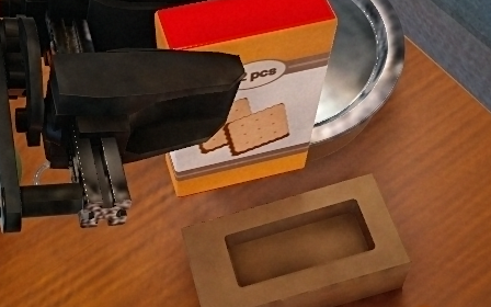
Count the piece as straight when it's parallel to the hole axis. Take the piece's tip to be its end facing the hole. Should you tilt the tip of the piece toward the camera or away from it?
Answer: away

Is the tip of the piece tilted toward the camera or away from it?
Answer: toward

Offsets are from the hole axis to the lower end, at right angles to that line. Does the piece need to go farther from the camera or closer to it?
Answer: Closer to the camera, by 25.5 mm.

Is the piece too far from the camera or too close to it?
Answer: Too far from the camera, by 25.5 mm.

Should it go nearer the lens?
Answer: Yes

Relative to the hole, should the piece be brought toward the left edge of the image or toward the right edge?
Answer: It should be brought toward the right edge.

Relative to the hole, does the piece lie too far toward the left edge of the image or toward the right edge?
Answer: It lies too far toward the left edge.

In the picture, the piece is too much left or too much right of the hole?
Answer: Too much left

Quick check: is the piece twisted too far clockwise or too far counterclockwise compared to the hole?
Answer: counterclockwise

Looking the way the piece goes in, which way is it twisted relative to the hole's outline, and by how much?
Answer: Counterclockwise, 2°

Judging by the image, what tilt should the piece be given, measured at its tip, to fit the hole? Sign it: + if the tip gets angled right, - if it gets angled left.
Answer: 8°

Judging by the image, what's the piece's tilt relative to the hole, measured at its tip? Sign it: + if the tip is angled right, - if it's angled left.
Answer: -8°
